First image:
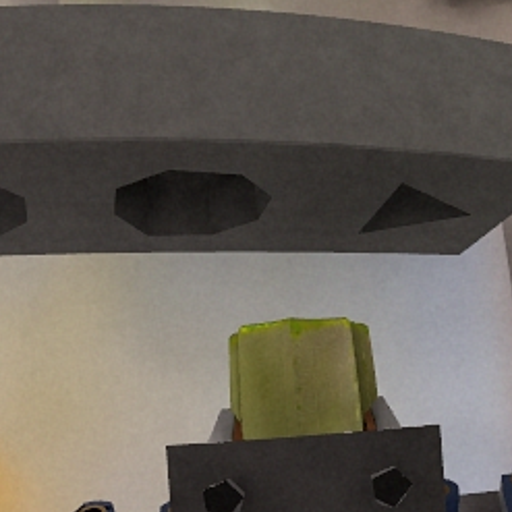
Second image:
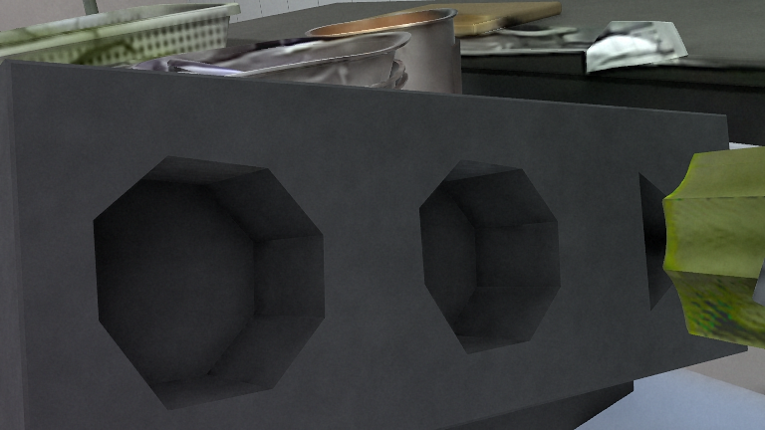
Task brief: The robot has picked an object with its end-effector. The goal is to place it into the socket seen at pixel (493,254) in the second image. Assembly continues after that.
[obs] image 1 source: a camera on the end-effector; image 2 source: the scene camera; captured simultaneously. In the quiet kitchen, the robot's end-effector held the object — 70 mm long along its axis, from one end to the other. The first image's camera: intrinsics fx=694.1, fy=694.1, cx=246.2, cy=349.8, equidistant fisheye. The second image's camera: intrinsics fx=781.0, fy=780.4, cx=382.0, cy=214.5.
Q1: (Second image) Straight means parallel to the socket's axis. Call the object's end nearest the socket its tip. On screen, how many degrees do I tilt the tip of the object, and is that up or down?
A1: 5°, down
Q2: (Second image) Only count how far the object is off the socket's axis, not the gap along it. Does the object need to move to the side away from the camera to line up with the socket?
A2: No
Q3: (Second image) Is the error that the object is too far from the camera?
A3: Yes
